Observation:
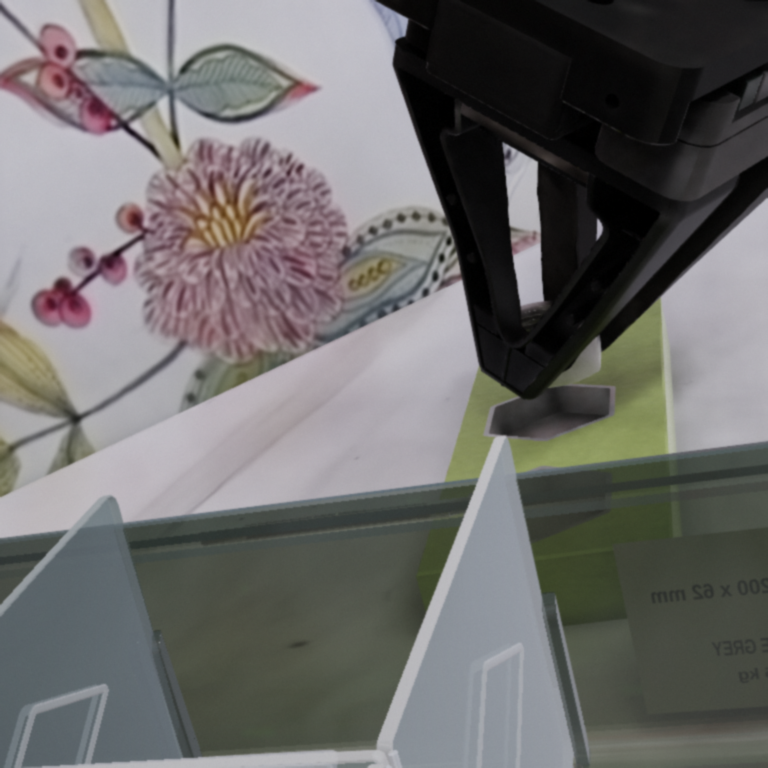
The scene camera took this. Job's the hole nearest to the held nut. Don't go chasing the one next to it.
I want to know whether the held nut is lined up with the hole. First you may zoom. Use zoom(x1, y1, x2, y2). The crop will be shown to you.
zoom(450, 260, 710, 520)
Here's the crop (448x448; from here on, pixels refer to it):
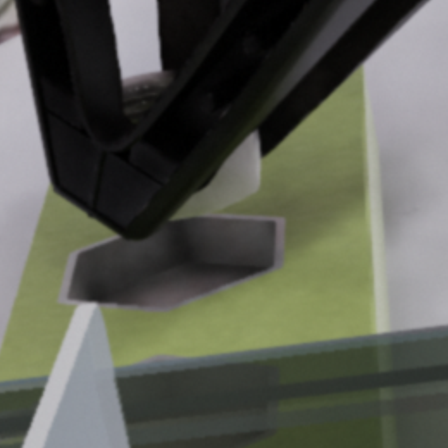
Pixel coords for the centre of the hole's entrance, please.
(172,259)
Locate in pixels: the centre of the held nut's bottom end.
(171,185)
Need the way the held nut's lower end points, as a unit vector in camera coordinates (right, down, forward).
[0.15, 0.90, 0.40]
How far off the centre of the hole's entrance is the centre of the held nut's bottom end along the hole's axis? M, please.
0.011 m
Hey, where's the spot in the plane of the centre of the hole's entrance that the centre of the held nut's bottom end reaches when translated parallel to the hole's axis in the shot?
(188,262)
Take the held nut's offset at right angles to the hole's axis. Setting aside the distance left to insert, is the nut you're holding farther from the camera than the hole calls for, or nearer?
Nearer
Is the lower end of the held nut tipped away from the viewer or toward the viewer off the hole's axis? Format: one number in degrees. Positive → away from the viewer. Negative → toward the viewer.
3.9
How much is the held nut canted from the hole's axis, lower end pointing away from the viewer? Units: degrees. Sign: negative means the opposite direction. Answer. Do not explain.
3.9
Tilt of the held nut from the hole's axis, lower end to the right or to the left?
Left
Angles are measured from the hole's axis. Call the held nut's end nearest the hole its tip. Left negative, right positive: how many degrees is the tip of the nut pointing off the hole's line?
-5.4°
